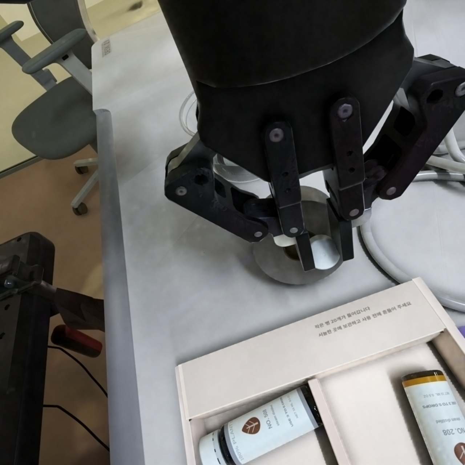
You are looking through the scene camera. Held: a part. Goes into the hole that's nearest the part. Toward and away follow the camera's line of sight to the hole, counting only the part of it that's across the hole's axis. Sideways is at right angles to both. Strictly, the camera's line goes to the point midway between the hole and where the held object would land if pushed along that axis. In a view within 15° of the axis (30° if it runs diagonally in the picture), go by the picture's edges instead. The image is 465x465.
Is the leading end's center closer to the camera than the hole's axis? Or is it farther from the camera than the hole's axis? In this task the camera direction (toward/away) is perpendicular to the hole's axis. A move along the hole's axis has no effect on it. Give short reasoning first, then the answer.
Leading end at (320, 249), hole at (301, 246)
Gap along the axis ≈ 14.5 mm
Pushed straight in, it lands at (316, 239)
Its miss has a component of 1.5 px closer to the camera
Scale that way ≈ 1.16 px/mm
Offset = 1.5 / 1.16 = 1.3 mm
=> Closer
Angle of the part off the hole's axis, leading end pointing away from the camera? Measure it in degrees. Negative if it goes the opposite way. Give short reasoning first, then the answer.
Leading end at (320, 249)
10 mm back along its center line: (323, 254)
If it were straight, that would be at (323, 258)
The difference has a component of 3.1 px closer to the camera
At about 1.26 px/mm, that's 3.1 / 1.26 = 2.5 mm
Its back end leans asin(2.5 / 10) = 14° that way, so its leading end points farther from the camera
=> +14
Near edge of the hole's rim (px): (296, 232)
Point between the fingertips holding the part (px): (323, 253)
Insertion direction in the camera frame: [0.04, -0.48, 0.88]
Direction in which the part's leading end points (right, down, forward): [0.08, -0.24, 0.97]
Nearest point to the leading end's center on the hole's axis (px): (304, 256)
